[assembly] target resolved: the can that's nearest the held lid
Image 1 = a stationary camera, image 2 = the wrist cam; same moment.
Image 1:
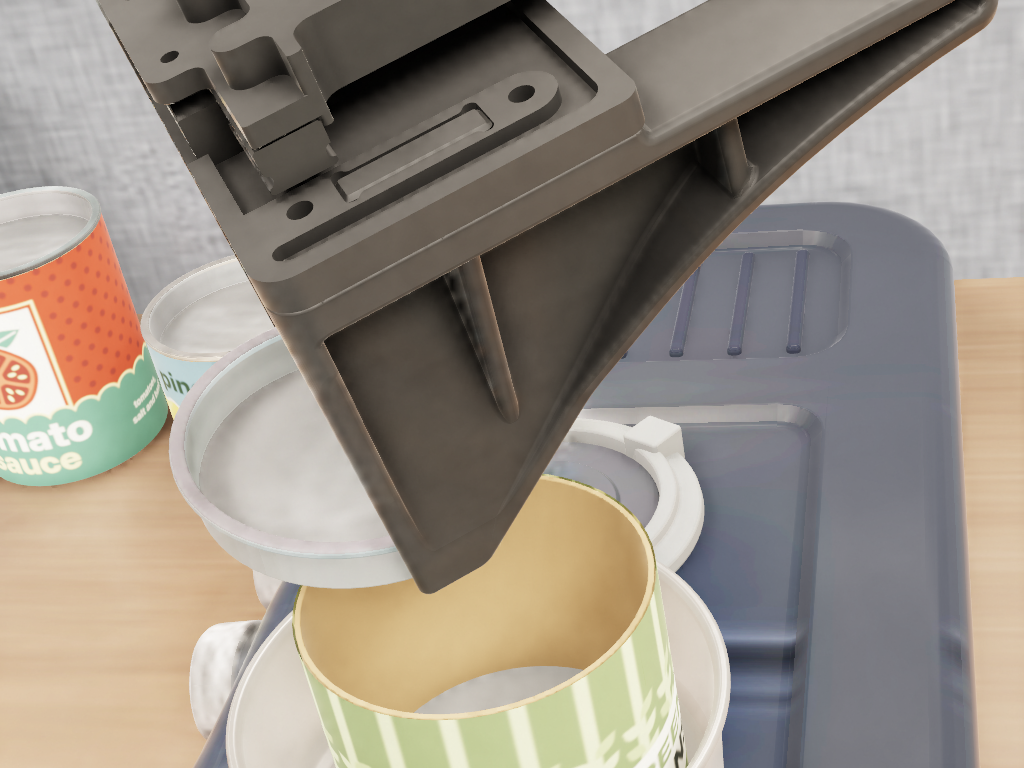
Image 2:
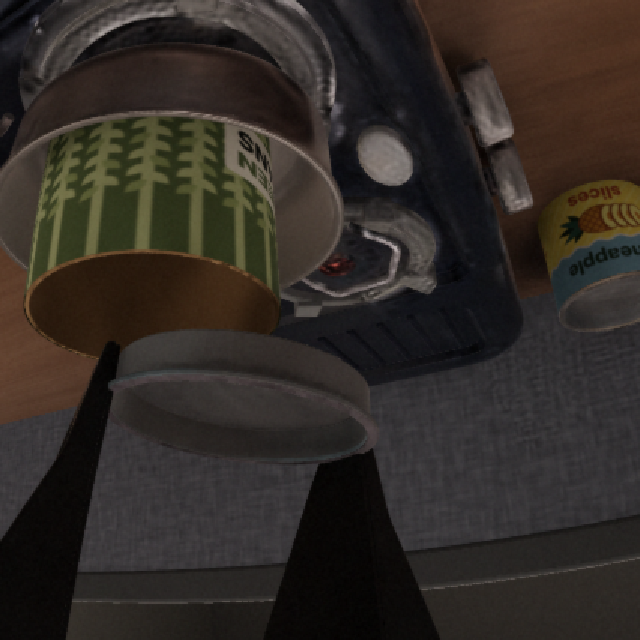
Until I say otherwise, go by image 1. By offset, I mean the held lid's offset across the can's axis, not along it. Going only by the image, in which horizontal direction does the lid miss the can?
Leftward
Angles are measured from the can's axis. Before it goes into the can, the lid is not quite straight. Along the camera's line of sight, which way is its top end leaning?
Toward the camera
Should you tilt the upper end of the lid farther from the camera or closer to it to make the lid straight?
farther
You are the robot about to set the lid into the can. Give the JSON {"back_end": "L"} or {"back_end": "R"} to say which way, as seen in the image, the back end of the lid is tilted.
{"back_end": "R"}
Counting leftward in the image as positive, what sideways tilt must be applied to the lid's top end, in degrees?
5°
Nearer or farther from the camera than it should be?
farther
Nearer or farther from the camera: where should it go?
nearer
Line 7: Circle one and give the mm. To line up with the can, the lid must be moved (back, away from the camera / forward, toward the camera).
Forward, toward the camera, 17.5 mm
